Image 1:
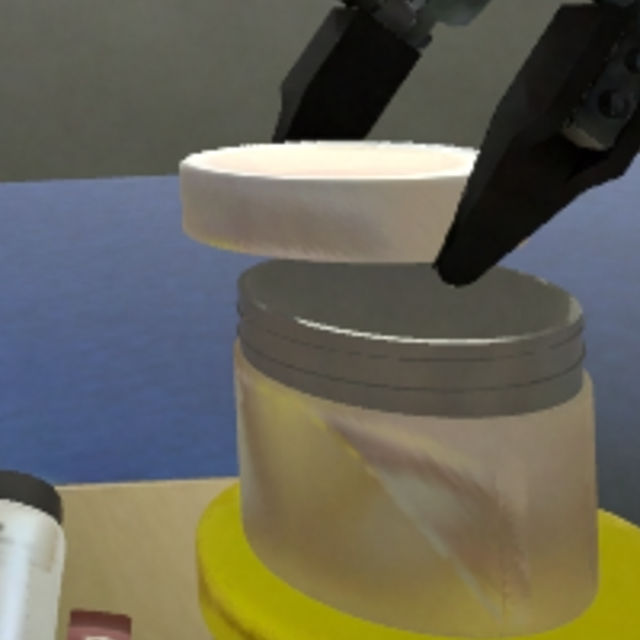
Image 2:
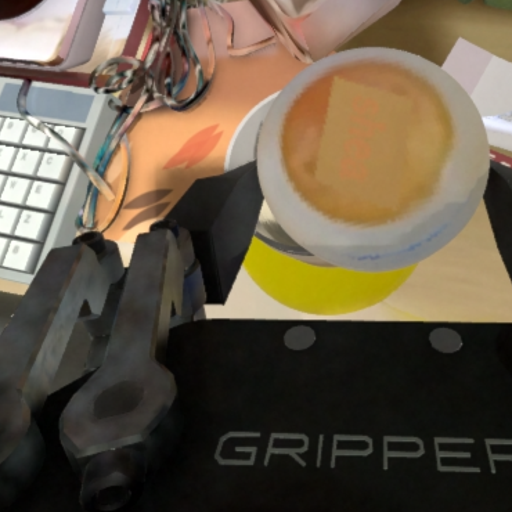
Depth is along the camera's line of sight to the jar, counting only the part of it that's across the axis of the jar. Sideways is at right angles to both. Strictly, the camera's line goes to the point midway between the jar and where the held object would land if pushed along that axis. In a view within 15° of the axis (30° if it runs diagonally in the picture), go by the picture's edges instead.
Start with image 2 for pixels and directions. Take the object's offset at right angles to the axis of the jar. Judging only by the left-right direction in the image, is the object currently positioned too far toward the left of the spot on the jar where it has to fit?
No
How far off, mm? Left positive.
-18.9 mm
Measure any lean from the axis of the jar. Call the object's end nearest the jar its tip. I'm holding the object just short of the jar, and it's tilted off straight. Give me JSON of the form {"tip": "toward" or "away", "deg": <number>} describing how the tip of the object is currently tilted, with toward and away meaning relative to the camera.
{"tip": "away", "deg": 3}
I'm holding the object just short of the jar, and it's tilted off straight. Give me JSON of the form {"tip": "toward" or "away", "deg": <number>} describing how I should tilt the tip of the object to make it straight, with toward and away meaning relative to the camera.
{"tip": "toward", "deg": 3}
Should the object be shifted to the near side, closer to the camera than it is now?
No
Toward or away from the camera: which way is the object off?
Toward the camera
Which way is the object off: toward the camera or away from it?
Toward the camera, 12.6 mm.
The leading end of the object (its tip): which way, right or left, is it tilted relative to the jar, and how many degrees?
Left, 3°
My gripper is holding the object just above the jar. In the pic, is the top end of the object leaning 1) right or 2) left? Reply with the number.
1
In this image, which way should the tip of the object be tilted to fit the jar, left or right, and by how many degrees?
Right, 3 degrees
